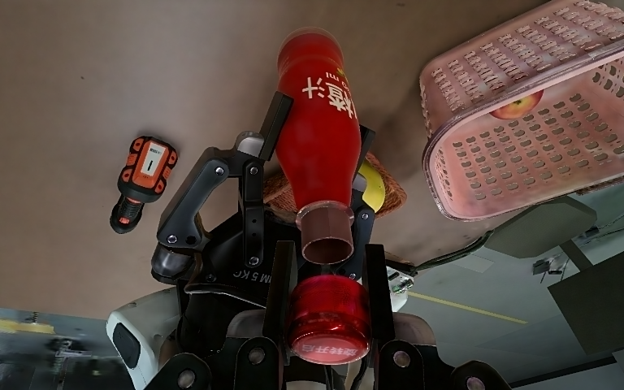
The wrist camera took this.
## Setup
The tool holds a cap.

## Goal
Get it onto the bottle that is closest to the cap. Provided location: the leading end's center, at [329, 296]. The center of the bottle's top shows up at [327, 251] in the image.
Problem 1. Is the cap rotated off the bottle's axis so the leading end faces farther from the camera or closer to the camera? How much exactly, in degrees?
Farther, 8°
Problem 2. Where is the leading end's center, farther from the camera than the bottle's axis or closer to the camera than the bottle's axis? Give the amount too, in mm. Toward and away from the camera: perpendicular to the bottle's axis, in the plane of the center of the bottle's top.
Closer, 15.0 mm
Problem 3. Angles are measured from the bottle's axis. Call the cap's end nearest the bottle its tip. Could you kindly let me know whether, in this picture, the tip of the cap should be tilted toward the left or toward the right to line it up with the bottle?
The tip should be tilted toward the left.
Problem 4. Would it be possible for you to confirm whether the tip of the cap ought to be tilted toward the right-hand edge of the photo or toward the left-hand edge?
It ought to be tilted toward the left-hand edge.
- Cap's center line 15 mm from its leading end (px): [329, 337]
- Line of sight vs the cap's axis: 59°
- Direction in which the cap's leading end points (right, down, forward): [0.04, -0.66, 0.75]
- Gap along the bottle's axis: 27.8 mm
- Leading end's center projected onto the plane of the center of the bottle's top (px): [323, 233]
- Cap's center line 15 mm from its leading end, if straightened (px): [333, 339]
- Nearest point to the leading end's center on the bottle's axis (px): [333, 312]
